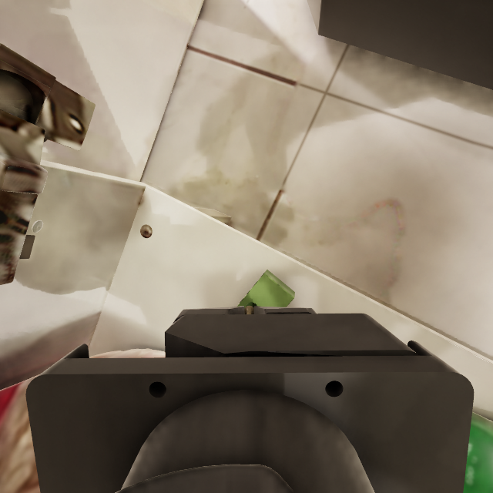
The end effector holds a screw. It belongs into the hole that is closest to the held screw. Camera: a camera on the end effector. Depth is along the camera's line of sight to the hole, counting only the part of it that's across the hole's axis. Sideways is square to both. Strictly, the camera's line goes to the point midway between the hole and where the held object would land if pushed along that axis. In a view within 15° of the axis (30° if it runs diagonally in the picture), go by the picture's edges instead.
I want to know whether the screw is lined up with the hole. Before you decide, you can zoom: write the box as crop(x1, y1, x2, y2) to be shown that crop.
crop(210, 250, 310, 350)
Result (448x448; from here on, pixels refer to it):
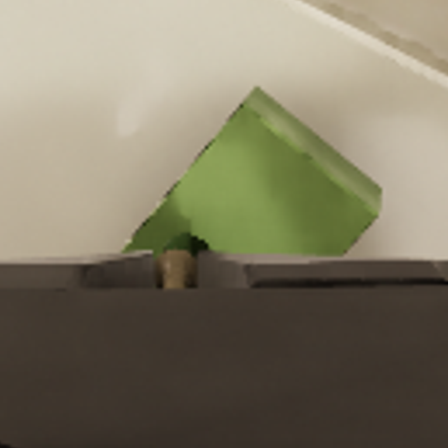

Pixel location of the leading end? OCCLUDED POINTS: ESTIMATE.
[175, 271]

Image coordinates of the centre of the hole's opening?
[187, 259]

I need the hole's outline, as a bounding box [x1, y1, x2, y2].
[162, 233, 213, 284]

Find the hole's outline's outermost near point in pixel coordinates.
[200, 238]

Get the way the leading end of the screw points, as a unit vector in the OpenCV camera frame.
[0.01, -0.17, 0.99]

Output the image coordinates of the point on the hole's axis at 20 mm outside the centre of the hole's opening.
[157, 309]

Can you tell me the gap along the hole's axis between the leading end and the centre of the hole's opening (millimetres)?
6.0

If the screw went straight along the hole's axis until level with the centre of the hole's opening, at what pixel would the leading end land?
[184, 257]

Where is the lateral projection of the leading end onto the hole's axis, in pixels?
[179, 272]
